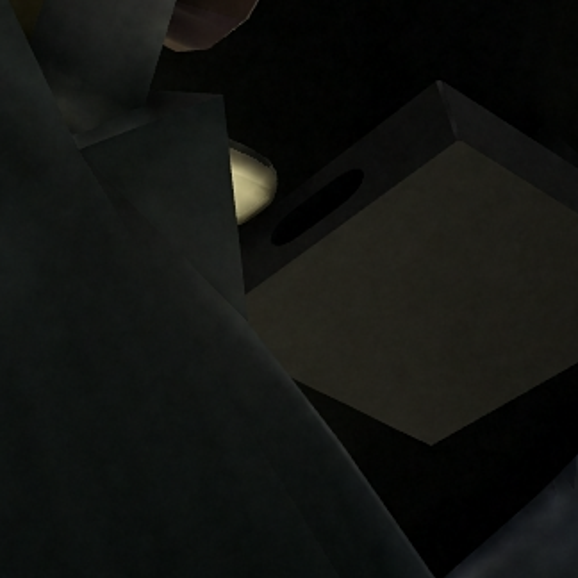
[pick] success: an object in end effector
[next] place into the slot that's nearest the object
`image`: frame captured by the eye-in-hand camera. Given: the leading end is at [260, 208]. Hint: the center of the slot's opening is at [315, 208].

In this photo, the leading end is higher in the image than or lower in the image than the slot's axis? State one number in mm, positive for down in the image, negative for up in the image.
4.7
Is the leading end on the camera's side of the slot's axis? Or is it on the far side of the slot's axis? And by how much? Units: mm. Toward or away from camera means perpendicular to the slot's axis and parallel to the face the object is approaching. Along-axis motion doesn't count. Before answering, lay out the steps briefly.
Leading end at [260, 208], slot at [315, 208]
Gap along the axis ≈ 2.8 mm
Pushed straight in, it lands at [271, 214]
Its miss has a component of 35.2 px away from the camera
Scale that way ≈ 3.54 px/mm
Offset = 35.2 / 3.54 = 9.9 mm
Answer: far side, 9.9 mm
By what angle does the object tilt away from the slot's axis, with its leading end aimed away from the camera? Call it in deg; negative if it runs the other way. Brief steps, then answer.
Leading end at [260, 208]
10 mm back along its center line: [218, 189]
If it were straight, that would be at [217, 184]
The difference has a component of 3.2 px towards the camera
At about 3.22 px/mm, that's 3.2 / 3.22 = 1.0 mm
Its tail end leans asin(1.0 / 10) = 6° that way, so its leading end points away from the camera
Answer: 6
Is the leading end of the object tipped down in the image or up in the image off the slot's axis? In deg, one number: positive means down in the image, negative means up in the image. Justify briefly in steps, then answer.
Leading end at [260, 208]
10 mm back along its center line: [218, 189]
If it were straight, that would be at [217, 184]
The difference has a component of 3.5 px down in the image
At about 5.81 px/mm, that's 3.5 / 5.81 = 0.6 mm
Its tail end leans asin(0.6 / 10) = 3° that way, so its leading end points up in the image
Answer: -3
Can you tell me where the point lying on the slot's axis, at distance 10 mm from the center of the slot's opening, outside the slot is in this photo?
[272, 183]
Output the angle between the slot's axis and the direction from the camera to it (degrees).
53°
